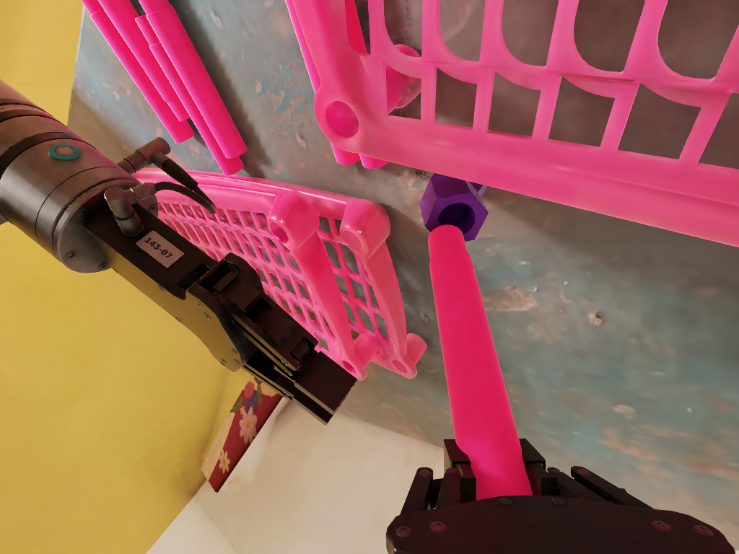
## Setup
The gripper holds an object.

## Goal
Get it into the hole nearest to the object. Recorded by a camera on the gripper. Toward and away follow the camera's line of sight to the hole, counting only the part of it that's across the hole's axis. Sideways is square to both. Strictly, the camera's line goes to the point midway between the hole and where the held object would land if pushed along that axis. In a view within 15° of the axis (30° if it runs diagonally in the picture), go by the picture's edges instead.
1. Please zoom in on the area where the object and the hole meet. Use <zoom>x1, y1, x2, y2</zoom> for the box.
<zoom>360, 170, 520, 330</zoom>
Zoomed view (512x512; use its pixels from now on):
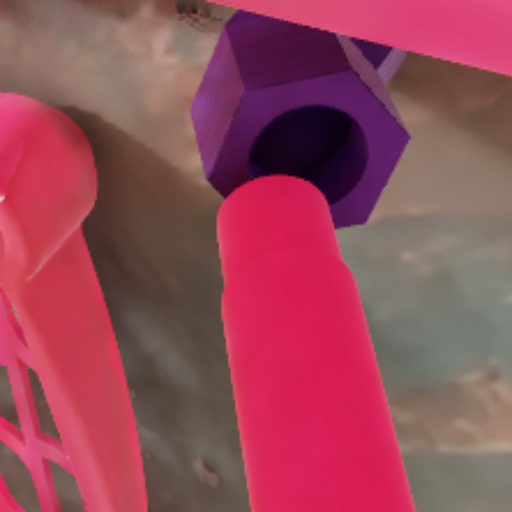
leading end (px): [271, 217]
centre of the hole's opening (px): [307, 160]
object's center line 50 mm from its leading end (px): [308, 397]
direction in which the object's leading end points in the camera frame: [0.00, -0.70, 0.71]
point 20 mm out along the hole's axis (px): [326, 210]
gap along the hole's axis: 4 mm
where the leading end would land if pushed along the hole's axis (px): [268, 207]
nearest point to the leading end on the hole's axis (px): [311, 169]

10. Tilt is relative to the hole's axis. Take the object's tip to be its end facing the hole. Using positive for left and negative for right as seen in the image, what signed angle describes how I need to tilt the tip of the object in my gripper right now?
3.7°

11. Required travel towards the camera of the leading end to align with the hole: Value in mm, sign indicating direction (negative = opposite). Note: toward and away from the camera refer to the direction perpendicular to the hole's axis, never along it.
8

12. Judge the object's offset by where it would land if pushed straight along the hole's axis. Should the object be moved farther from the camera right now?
No

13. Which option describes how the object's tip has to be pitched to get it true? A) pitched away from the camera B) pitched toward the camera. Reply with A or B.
A

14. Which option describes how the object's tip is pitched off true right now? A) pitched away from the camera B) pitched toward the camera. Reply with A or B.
B
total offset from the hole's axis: 13 mm
